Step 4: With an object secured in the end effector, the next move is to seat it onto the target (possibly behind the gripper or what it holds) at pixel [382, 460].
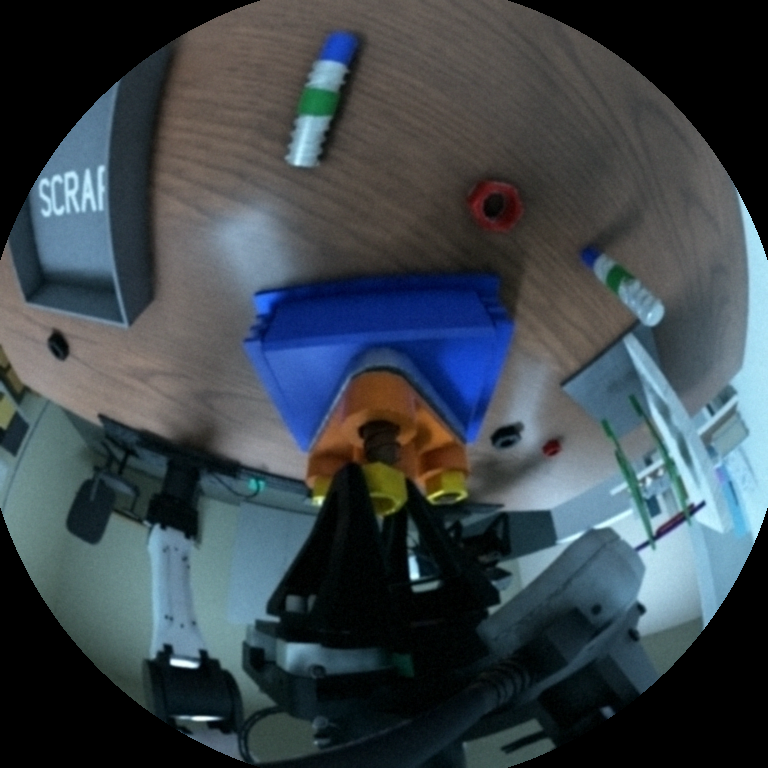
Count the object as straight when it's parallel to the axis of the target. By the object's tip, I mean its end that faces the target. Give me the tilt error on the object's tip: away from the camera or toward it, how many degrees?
Away from the camera, 6°
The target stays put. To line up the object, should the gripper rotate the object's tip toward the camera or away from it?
Rotate the tip 6° toward the camera.
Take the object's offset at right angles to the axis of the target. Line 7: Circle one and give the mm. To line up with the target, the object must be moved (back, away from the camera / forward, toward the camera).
Forward, toward the camera, 6.1 mm
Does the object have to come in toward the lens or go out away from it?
in
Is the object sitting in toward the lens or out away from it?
out
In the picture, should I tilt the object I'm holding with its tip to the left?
No
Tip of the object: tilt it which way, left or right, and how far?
3° to the right
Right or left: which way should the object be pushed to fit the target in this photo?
It should be pushed to the right.
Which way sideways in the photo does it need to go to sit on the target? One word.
right
